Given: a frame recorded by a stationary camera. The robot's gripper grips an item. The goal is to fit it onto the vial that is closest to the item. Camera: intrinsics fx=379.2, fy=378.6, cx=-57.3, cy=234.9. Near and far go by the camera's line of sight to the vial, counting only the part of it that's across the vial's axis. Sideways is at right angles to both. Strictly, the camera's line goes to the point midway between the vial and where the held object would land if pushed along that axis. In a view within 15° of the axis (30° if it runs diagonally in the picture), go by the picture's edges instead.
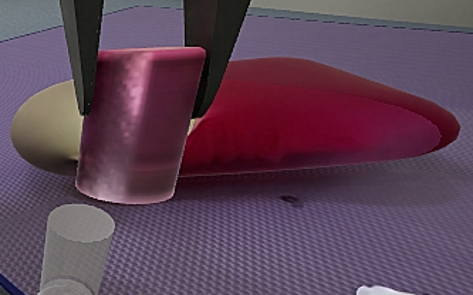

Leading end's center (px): [122, 187]
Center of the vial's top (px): [80, 221]
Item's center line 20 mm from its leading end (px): [142, 72]
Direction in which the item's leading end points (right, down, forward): [0.04, 0.90, 0.44]
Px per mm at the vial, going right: 5.4
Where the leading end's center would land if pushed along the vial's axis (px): [115, 214]
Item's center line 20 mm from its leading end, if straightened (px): [149, 78]
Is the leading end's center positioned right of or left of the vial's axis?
Right
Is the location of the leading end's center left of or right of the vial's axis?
Right
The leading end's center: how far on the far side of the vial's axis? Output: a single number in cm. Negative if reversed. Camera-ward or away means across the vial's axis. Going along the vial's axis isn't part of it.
0.44
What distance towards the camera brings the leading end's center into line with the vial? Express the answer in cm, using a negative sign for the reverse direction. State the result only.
0.44
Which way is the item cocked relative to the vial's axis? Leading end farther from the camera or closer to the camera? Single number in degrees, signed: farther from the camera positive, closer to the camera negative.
-13
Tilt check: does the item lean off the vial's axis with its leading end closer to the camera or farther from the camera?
Closer
